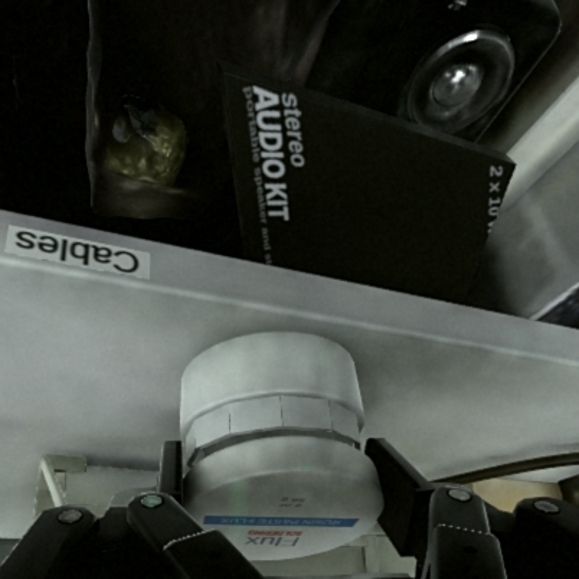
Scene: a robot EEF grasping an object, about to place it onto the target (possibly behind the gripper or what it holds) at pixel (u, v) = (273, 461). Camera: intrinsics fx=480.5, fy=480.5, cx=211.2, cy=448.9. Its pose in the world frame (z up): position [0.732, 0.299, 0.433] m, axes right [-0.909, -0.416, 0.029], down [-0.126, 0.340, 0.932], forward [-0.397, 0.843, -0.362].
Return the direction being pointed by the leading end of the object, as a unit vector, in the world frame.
[-0.08, 0.20, -0.98]
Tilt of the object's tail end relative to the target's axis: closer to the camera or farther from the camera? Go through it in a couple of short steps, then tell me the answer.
If it were straight, the object would be seen about 74° from end-on
It's seen about 62° from end-on
Its tail end leans 74 - 62 = 12° closer to the camera, so its leading end points farther from the camera
Answer: Closer
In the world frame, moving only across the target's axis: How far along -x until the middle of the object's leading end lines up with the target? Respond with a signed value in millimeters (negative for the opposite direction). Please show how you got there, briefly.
Move right ≈ -0.1 mm, along [-0.84, -0.54, 0.00]
Move farther from the camera ≈ -2.3 mm, along [-0.54, 0.84, 0.00]
x: -0.1 × -0.84 + -2.3 × -0.54 = 1.3 mm
Answer: -1.3
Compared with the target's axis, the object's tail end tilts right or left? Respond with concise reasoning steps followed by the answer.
Leading end at (275, 489)
10 mm back along its center line: (279, 517)
If it were straight, that would be at (278, 519)
The difference has a component of 1.4 px right
At about 3.17 px/mm, that's 1.4 / 3.17 = 0.4 mm
Its tail end leans asin(0.4 / 10) = 2° that way, so its leading end points left
Answer: Right
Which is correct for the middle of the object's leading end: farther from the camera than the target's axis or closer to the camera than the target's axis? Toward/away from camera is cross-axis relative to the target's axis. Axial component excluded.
Farther
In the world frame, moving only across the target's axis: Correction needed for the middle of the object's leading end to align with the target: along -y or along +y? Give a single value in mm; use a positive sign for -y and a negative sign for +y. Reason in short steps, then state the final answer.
Move right ≈ -0.1 mm, along [-0.84, -0.54, 0.00]
Move farther from the camera ≈ -2.3 mm, along [-0.54, 0.84, 0.00]
y: -0.1 × -0.54 + -2.3 × 0.84 = -1.9 mm
Answer: 1.9
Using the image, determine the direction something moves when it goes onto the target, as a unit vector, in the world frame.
[0.00, 0.00, -1.00]
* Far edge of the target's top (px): (275, 486)
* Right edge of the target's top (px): (362, 454)
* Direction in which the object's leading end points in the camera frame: [-0.04, -0.83, 0.55]
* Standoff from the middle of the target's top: 8.9 mm
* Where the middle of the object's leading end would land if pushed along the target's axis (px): (273, 463)
